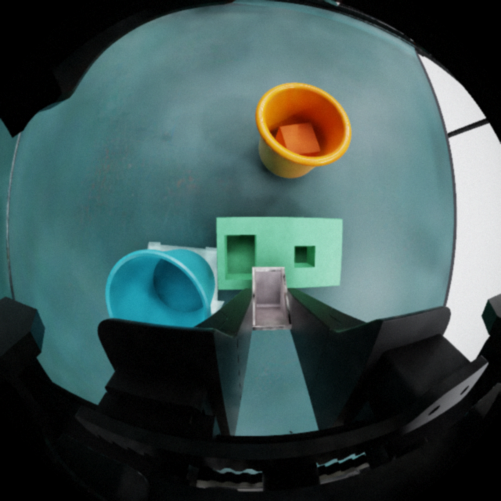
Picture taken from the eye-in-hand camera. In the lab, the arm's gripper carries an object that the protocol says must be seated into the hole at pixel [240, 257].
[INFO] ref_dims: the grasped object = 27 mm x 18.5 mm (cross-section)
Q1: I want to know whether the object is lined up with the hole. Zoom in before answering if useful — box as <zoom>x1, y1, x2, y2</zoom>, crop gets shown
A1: <zoom>180, 200, 340, 360</zoom>
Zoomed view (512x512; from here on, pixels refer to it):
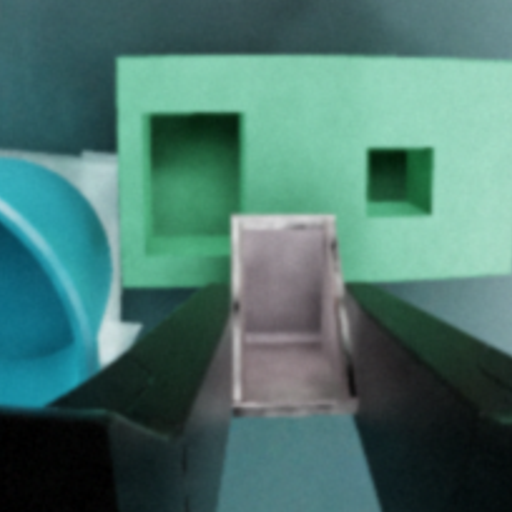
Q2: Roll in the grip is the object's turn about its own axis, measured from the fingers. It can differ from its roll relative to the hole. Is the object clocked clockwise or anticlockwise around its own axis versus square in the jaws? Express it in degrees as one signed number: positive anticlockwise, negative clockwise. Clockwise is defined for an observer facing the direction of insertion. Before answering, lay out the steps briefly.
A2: Across its leading end, its midline runs from [231, 285] to [331, 283]
Square in the fingers, that would run from [231, 284] to [331, 283]
So it's rolled about 0°
Answer: 0
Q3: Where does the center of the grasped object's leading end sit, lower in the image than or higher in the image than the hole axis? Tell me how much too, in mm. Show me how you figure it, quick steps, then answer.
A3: Leading end at [281, 284], hole at [194, 185]
Gap along the axis ≈ 11.2 mm
Pushed straight in, it lands at [275, 268]
Its miss has a component of 83.9 px toward the bottom of the picture
Scale that way ≈ 4.91 px/mm
Offset = 83.9 / 4.91 = 17.1 mm
Answer: Lower, 17.1 mm
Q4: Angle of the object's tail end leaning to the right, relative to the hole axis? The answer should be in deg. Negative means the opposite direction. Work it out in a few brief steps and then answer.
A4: Leading end at [281, 284]
30 mm back along its center line: [297, 332]
If it were straight, that would be at [305, 344]
The difference has a component of 8.6 px to the left
At about 7.02 px/mm, that's 8.6 / 7.02 = 1.2 mm
Its tail end leans asin(1.2 / 30) = 2° that way, so its leading end points to the right
Answer: -2
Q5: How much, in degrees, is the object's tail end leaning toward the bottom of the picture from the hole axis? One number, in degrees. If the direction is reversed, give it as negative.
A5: -4
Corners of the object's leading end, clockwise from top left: [230, 212], [331, 211], [329, 351], [231, 353]
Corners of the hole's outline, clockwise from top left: [141, 113], [244, 112], [245, 255], [145, 256]
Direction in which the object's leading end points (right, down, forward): [0.01, -0.04, 1.00]
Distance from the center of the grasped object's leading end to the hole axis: 23.5 mm
